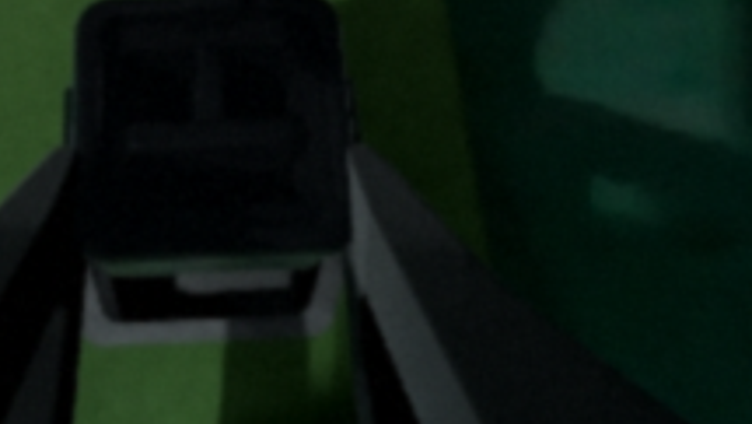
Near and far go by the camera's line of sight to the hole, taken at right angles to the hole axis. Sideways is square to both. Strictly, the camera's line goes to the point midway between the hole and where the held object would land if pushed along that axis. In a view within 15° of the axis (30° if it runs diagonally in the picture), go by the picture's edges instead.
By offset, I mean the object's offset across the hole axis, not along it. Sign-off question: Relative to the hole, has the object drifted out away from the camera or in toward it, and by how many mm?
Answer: In toward the camera, 1.9 mm
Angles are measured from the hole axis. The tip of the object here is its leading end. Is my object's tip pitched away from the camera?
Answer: Yes.
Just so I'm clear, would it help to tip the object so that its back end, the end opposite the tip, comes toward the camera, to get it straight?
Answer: No
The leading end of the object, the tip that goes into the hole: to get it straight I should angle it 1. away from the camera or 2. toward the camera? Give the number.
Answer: 2
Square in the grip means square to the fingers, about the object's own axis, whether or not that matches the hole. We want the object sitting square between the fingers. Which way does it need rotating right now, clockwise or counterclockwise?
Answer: It needs rotating clockwise, by 2°.
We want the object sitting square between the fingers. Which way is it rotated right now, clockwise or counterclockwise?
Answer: Right now it's rotated counterclockwise, by 2°.
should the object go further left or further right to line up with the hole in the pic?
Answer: further left
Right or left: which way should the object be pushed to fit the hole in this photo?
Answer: It should be pushed to the left.
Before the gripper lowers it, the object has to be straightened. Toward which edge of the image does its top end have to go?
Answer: Left
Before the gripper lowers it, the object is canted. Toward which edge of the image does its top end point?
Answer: Right
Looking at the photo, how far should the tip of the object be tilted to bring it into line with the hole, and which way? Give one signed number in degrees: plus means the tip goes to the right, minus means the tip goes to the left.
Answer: 6°
